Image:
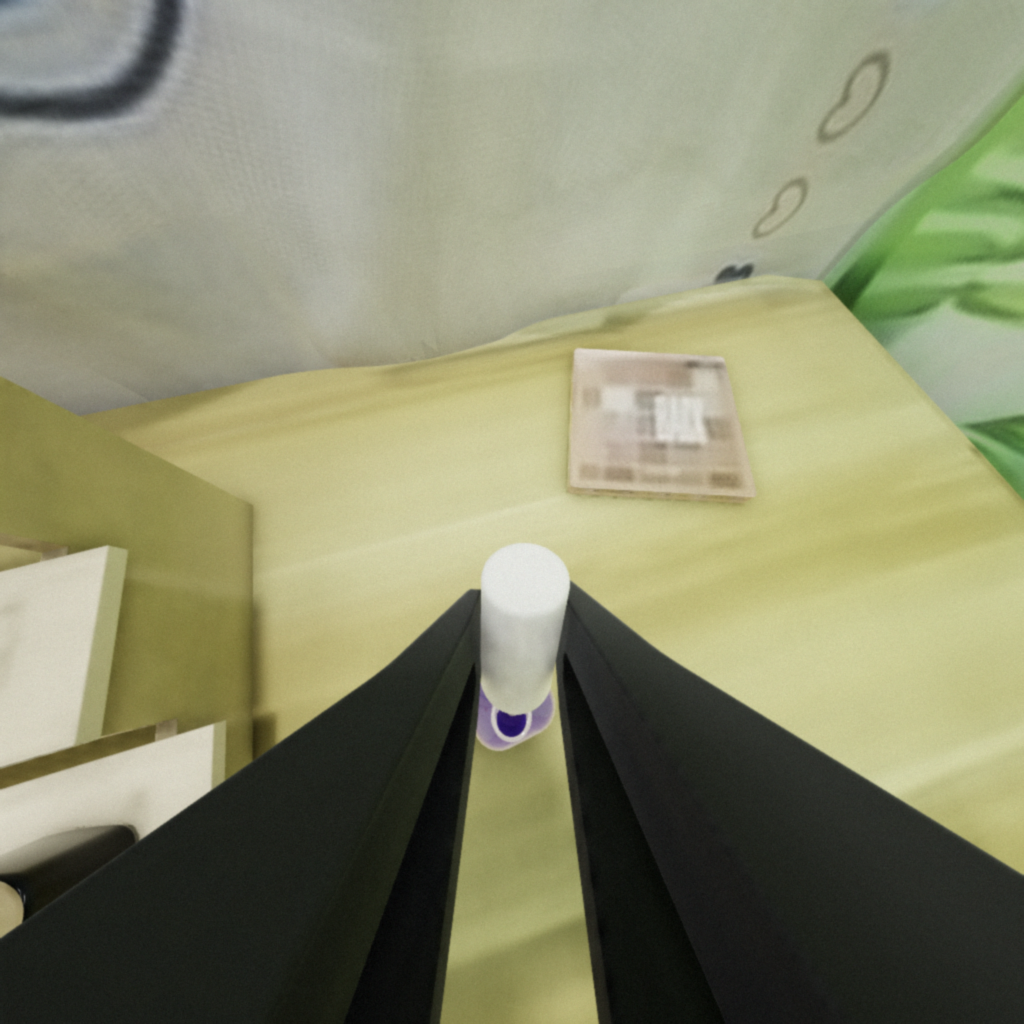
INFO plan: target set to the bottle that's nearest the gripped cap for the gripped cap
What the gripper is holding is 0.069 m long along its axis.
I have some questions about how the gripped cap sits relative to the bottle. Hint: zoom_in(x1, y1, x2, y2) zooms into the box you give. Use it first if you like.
zoom_in(430, 620, 610, 800)
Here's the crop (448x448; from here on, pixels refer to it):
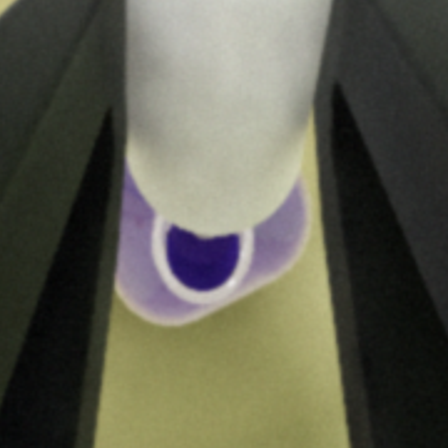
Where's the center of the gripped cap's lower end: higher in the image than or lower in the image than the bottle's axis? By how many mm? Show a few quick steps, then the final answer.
Leading end at (205, 224), bottle at (202, 247)
Gap along the axis ≈ 3.6 mm
Pushed straight in, it lands at (205, 218)
Its miss has a component of 29.5 px toward the top of the picture
Scale that way ≈ 9.27 px/mm
Offset = 29.5 / 9.27 = 3.2 mm
=> higher, 3.2 mm
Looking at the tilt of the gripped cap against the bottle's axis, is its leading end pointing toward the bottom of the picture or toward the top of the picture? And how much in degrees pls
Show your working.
Leading end at (205, 224)
50 mm back along its center line: (224, 26)
If it were straight, that would be at (207, 391)
The difference has a component of 348.6 px toward the top of the picture
At about 16.02 px/mm, that's 348.6 / 16.02 = 21.8 mm
Its back end leans asin(21.8 / 50) = 26° that way, so its leading end points toward the bottom of the picture
=> down, 26°
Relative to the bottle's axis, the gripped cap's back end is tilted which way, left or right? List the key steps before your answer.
Leading end at (205, 224)
50 mm back along its center line: (224, 26)
If it were straight, that would be at (207, 391)
The difference has a component of 20.0 px right
At about 14.06 px/mm, that's 20.0 / 14.06 = 1.4 mm
Its back end leans asin(1.4 / 50) = 2° that way, so its leading end points left
=> right
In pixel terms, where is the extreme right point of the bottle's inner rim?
(239, 247)
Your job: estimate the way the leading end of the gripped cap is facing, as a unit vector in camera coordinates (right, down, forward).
[-0.03, 0.73, 0.68]
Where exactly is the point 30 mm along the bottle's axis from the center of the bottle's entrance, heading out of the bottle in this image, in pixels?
(202, 327)
